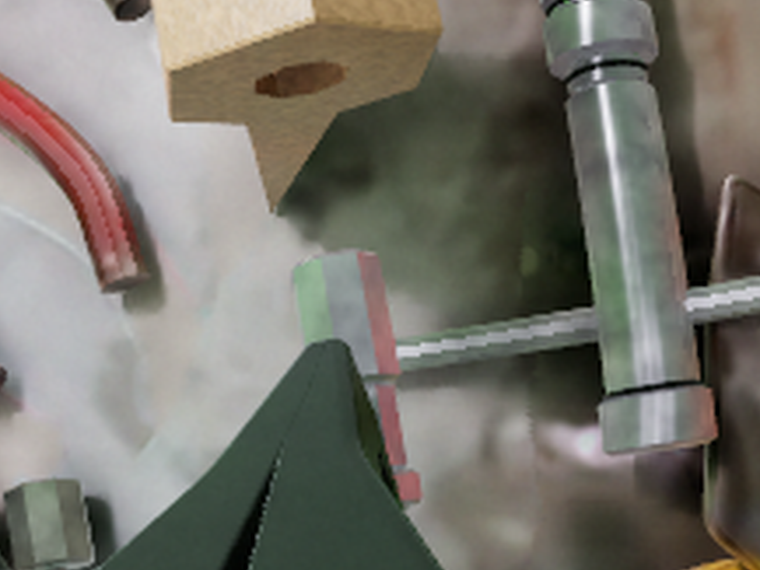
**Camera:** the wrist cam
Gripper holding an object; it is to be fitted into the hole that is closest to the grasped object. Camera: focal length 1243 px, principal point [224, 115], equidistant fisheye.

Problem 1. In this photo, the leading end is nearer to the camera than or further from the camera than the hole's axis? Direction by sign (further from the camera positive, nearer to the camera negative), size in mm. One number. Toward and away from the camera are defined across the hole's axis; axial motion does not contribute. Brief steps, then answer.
Leading end at [333, 261], hole at [301, 80]
Gap along the axis ≈ 24.5 mm
Pushed straight in, it lands at [301, 89]
Its miss has a component of 9.1 px further from the camera
Scale that way ≈ 2.36 px/mm
Offset = 9.1 / 2.36 = 3.9 mm
So: +3.9

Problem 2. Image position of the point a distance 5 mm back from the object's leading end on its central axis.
[339, 297]

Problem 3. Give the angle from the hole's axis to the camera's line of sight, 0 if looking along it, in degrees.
71 degrees

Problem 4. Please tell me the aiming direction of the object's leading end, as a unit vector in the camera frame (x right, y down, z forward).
[-0.14, -0.91, 0.38]

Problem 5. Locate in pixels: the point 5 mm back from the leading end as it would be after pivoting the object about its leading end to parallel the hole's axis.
[339, 298]
